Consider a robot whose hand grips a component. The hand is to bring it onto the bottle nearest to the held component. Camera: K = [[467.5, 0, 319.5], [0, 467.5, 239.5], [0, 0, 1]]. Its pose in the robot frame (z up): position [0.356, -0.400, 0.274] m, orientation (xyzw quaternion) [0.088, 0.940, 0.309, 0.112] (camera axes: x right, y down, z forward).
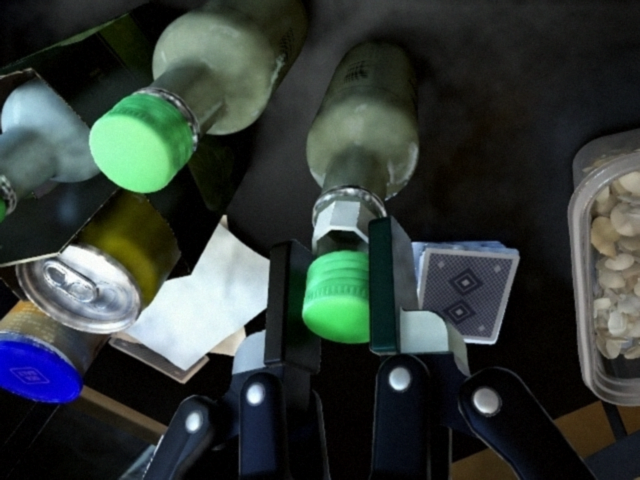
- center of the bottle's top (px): [342, 251]
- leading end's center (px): [350, 274]
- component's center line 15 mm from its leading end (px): [346, 317]
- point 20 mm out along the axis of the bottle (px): [334, 296]
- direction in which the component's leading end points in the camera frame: [0.12, -0.76, 0.64]
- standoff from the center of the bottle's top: 7.1 mm
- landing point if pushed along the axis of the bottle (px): [353, 259]
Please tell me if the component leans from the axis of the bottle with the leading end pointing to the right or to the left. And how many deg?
left, 3°
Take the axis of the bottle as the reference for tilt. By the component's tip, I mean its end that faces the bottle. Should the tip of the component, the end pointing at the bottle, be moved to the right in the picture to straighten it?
Yes
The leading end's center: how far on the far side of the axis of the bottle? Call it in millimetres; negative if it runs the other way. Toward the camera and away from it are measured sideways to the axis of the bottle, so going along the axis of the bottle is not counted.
2.3
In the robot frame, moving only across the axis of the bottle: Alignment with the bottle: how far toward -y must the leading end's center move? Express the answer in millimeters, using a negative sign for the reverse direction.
3.4
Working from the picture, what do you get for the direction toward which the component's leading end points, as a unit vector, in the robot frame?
[-0.02, -0.21, -0.98]
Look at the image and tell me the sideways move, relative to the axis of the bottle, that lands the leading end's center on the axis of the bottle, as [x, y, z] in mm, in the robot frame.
[2.7, -3.4, 0.0]
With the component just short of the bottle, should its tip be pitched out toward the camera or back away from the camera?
Back away from the camera
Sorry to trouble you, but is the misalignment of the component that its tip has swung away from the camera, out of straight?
No
